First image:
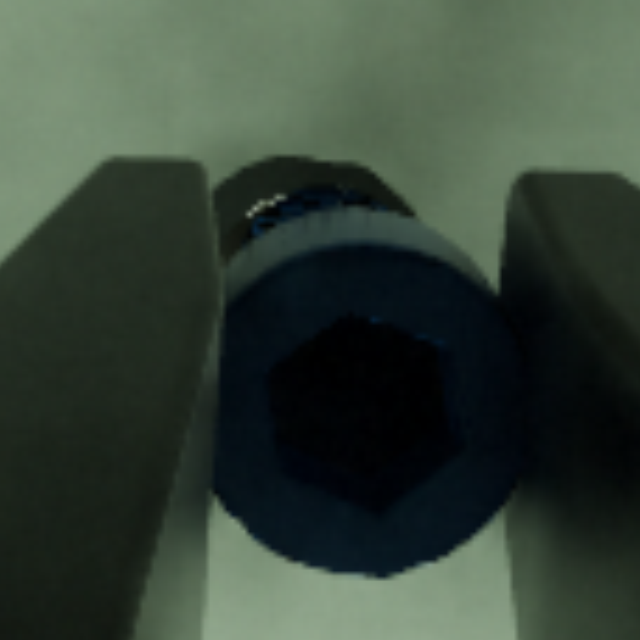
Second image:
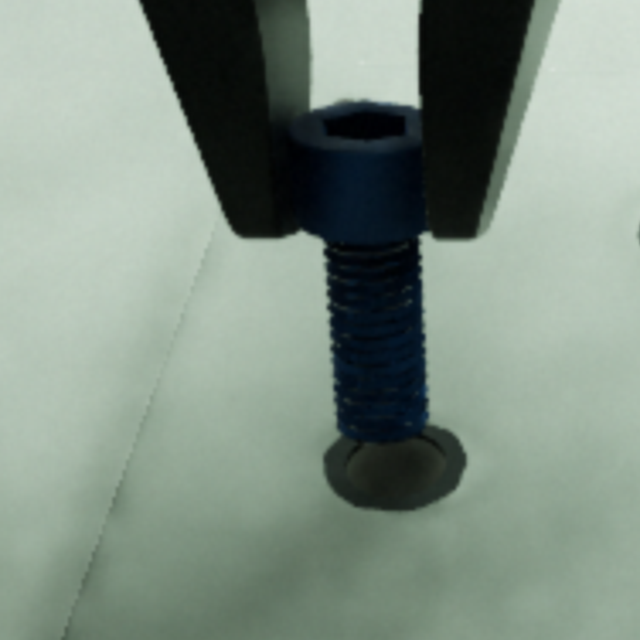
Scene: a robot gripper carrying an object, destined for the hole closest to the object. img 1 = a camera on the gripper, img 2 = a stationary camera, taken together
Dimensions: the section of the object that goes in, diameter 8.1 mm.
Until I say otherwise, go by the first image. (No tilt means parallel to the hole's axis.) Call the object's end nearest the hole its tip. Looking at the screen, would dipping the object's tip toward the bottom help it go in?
Yes
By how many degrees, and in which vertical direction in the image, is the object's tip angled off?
12° up
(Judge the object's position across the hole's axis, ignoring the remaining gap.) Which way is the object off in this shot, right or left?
It's off to the right.
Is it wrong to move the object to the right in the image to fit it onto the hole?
Yes
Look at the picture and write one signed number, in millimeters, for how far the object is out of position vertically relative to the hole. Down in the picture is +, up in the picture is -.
-0.7 mm
